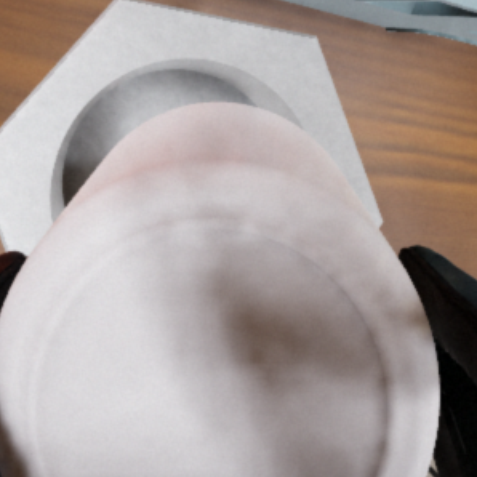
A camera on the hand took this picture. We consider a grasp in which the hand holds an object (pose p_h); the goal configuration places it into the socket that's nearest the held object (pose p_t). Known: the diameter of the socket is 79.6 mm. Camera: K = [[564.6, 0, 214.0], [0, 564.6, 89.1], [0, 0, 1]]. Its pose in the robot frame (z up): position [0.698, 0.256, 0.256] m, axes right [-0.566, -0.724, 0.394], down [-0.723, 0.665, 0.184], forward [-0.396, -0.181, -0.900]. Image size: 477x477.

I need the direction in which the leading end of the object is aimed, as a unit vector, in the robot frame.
[-0.44, -0.16, -0.88]
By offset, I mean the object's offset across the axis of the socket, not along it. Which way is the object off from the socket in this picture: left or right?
right
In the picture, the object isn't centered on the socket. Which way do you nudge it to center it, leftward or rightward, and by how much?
Leftward, 5.5 mm
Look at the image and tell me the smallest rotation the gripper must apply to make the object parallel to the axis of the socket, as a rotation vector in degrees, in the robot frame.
[8, -7, -3]
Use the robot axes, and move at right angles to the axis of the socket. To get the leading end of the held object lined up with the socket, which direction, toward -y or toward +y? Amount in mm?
-y, 3.9 mm
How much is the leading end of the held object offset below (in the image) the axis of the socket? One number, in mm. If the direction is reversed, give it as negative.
11.7
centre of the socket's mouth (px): (190, 192)
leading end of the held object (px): (218, 244)
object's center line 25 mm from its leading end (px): (217, 269)
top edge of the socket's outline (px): (190, 58)
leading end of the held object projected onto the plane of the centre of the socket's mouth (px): (208, 232)
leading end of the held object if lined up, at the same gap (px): (197, 200)
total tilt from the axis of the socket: 11 degrees
